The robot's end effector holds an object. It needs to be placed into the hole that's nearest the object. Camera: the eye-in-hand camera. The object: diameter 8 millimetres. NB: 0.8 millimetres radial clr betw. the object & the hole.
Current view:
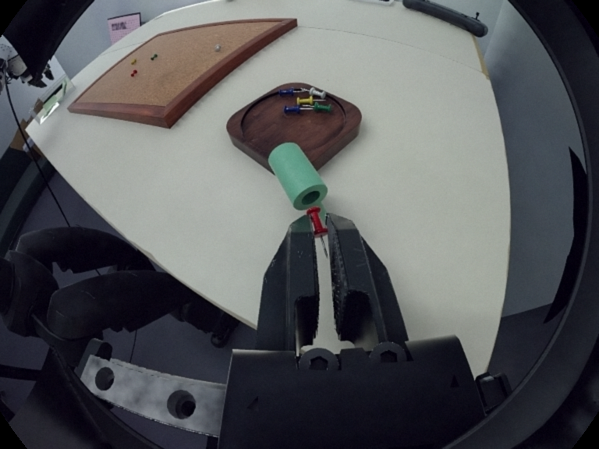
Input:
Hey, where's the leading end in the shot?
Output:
(312, 209)
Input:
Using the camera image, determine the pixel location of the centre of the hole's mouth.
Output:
(310, 197)
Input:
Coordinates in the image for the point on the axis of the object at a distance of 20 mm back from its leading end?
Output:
(325, 250)
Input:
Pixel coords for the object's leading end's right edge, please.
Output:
(320, 206)
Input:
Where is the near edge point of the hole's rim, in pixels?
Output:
(308, 193)
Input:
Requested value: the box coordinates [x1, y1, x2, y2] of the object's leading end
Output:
[305, 205, 320, 213]
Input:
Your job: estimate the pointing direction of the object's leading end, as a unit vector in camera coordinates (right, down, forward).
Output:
[-0.24, -0.90, 0.36]
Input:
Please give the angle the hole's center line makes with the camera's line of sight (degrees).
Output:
60°
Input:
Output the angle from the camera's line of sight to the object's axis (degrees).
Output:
66°
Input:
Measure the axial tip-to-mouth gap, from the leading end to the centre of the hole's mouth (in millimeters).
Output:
5 mm
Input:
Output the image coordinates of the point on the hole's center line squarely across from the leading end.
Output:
(315, 205)
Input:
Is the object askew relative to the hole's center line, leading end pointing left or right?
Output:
right
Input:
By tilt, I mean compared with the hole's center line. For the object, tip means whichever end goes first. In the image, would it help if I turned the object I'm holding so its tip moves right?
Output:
No
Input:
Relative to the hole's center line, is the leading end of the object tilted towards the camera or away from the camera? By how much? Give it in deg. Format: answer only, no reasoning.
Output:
towards, 3°
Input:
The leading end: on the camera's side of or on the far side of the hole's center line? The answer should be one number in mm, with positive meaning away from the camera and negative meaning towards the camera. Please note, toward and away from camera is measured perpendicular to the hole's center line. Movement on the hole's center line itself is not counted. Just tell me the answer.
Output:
+2
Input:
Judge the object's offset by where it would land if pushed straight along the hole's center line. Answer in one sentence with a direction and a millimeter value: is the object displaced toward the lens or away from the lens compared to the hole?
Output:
It is displaced 2 mm away from the lens.
